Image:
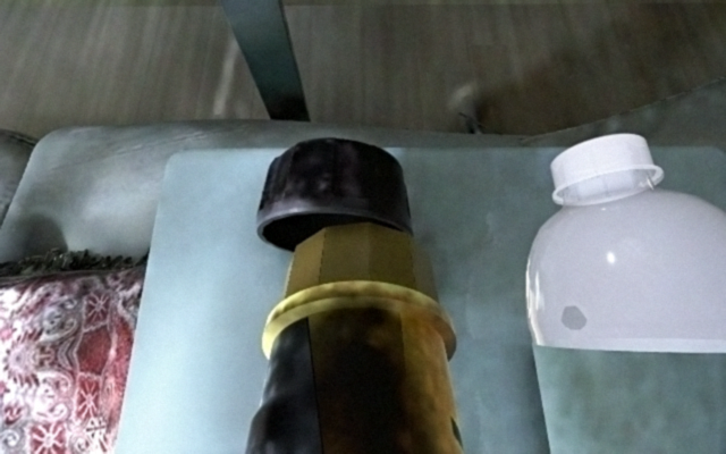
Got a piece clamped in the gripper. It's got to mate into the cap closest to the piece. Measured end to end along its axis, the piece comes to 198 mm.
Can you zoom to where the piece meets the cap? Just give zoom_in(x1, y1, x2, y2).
zoom_in(190, 74, 570, 454)
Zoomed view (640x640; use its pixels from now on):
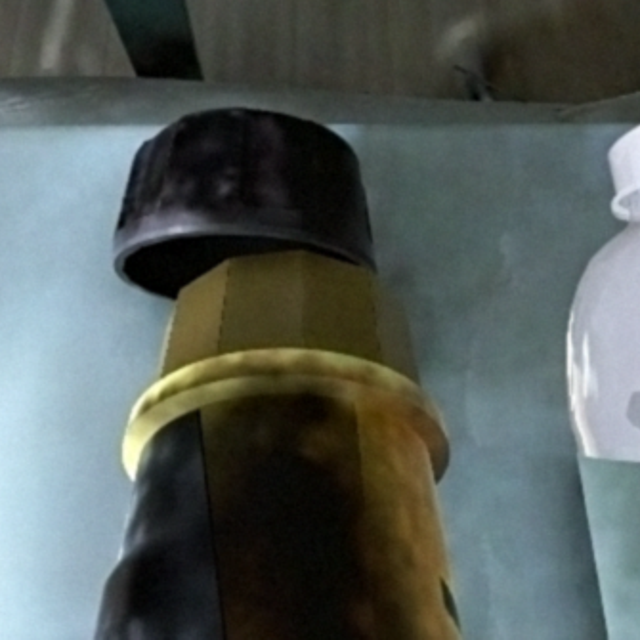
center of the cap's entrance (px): x=246, y=279
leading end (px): x=287, y=338
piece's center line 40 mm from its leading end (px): x=285, y=570
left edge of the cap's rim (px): x=125, y=275
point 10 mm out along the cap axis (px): x=243, y=329
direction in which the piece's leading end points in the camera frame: [0.00, -0.67, 0.74]
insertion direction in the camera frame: [0.02, -0.94, 0.34]
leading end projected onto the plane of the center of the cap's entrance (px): x=288, y=281

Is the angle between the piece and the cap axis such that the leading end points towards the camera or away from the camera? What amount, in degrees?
away, 28°
